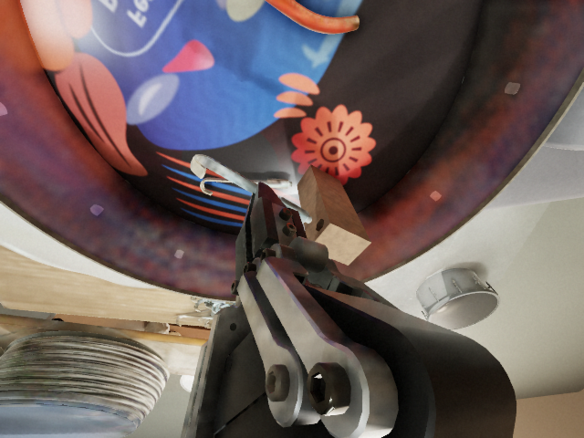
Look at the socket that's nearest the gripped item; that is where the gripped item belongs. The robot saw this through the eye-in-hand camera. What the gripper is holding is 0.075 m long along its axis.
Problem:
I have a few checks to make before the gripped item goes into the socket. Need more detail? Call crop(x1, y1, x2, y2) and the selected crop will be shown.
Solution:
crop(270, 190, 370, 290)
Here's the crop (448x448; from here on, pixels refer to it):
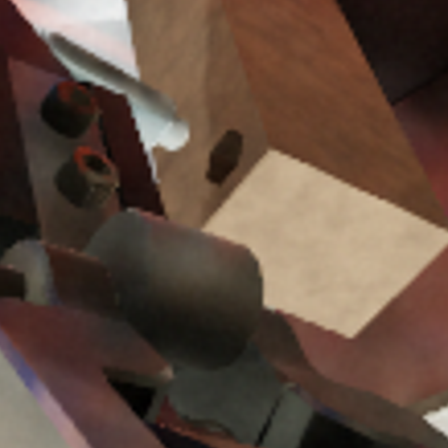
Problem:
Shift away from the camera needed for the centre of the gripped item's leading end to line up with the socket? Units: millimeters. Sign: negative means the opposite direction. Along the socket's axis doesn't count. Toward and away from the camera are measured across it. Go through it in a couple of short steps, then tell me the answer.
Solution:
Leading end at x=183, y=138, socket at x=224, y=157
Gap along the axis ≈ 10.2 mm
Pushed straight in, it lands at x=243, y=165
Its miss has a component of 20.2 px closer to the camera
Scale that way ≈ 3.27 px/mm
Offset = 20.2 / 3.27 = 6.2 mm
Answer: +6.2
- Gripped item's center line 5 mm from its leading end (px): x=153, y=121
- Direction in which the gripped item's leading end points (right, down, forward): [0.85, 0.47, 0.22]
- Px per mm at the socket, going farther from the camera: 3.2
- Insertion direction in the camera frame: [0.85, 0.38, 0.35]
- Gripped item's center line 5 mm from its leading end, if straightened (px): x=153, y=124
